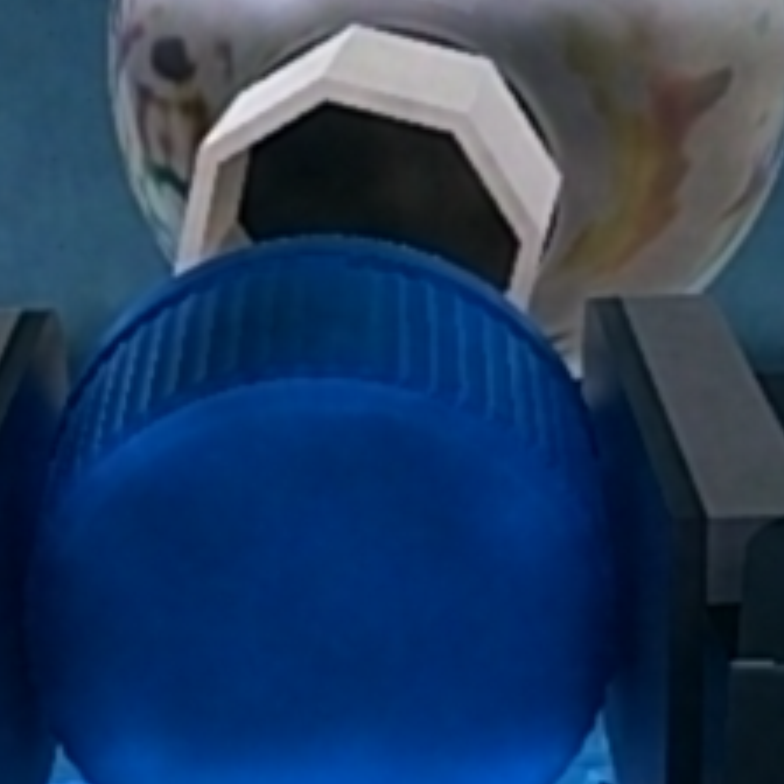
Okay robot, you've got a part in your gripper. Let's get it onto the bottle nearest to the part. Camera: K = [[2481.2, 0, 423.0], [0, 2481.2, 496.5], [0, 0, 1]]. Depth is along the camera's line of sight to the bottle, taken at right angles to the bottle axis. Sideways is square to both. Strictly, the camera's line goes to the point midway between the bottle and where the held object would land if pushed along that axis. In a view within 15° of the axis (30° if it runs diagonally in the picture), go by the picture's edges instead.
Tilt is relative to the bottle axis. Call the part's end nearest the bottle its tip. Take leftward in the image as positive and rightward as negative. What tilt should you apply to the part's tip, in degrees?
-8°
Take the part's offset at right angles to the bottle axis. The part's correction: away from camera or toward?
Toward the camera.
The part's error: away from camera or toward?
Away from the camera.
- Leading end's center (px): [327, 493]
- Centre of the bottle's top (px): [356, 262]
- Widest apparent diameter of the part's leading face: 549 px
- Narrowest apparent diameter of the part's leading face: 493 px
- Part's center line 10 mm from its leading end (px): [324, 575]
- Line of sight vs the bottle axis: 20°
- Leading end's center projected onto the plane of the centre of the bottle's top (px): [399, 314]
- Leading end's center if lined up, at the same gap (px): [275, 432]
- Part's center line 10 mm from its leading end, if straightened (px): [296, 569]
